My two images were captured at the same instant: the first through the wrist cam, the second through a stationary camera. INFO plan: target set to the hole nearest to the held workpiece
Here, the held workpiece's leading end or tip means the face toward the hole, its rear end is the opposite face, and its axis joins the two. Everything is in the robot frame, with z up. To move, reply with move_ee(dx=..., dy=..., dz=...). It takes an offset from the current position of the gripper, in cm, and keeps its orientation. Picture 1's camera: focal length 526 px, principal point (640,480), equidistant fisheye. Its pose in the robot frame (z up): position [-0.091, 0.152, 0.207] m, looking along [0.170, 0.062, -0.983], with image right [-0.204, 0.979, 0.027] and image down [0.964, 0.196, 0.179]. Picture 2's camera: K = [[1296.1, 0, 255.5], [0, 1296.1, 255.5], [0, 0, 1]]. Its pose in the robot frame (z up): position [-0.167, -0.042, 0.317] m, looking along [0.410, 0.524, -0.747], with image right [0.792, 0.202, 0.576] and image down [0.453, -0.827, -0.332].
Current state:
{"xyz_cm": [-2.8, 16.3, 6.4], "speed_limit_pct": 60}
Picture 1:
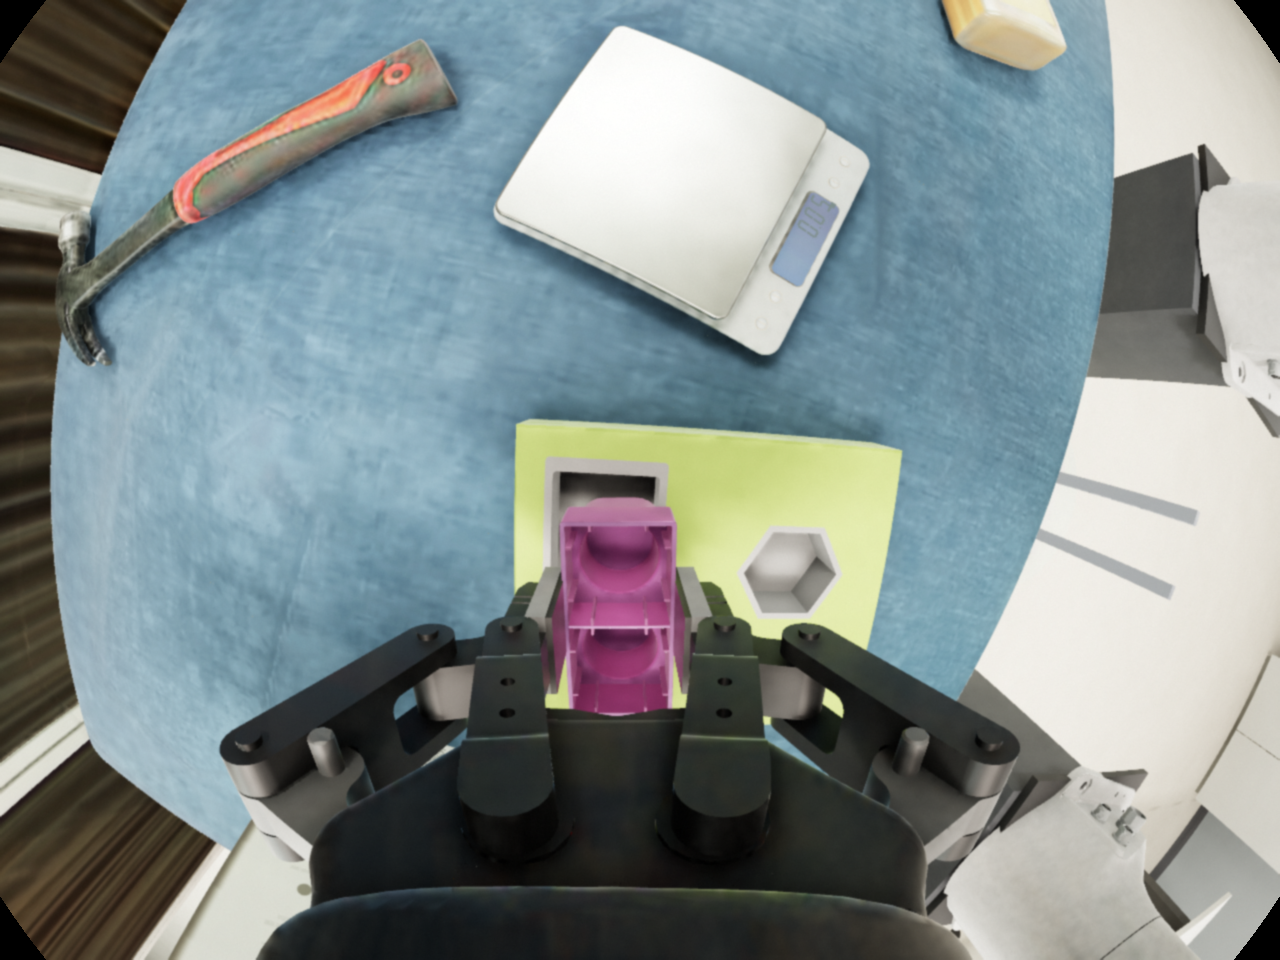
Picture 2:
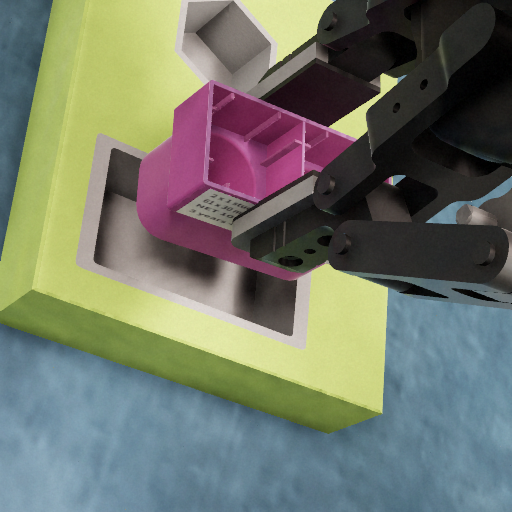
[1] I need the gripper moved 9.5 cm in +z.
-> move_ee(dx=0.0, dy=0.0, dz=9.5)

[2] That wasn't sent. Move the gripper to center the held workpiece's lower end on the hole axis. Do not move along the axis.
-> move_ee(dx=-0.1, dy=-0.7, dz=0.0)
